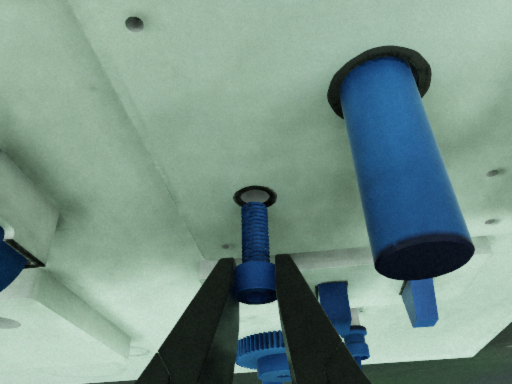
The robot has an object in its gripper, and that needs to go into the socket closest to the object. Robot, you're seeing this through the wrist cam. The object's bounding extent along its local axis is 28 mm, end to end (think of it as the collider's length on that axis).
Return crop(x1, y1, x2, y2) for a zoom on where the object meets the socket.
crop(200, 160, 350, 310)
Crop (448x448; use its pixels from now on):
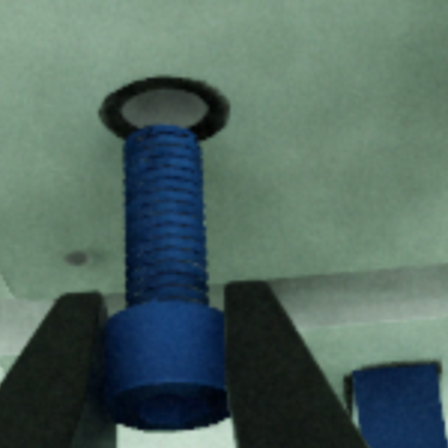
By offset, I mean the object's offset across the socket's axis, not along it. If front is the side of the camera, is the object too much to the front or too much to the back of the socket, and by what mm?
Too much to the back, 3.9 mm.
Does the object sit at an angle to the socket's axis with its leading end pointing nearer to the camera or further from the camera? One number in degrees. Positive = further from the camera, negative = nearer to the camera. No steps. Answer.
-0.1
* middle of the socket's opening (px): [164, 113]
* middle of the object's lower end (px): [162, 145]
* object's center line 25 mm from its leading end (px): [169, 379]
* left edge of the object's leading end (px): [123, 147]
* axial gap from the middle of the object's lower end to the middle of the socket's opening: 1.2 mm
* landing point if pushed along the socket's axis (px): [161, 135]
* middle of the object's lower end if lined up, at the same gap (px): [165, 124]
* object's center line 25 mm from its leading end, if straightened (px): [171, 379]
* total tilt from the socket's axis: 0.3 deg
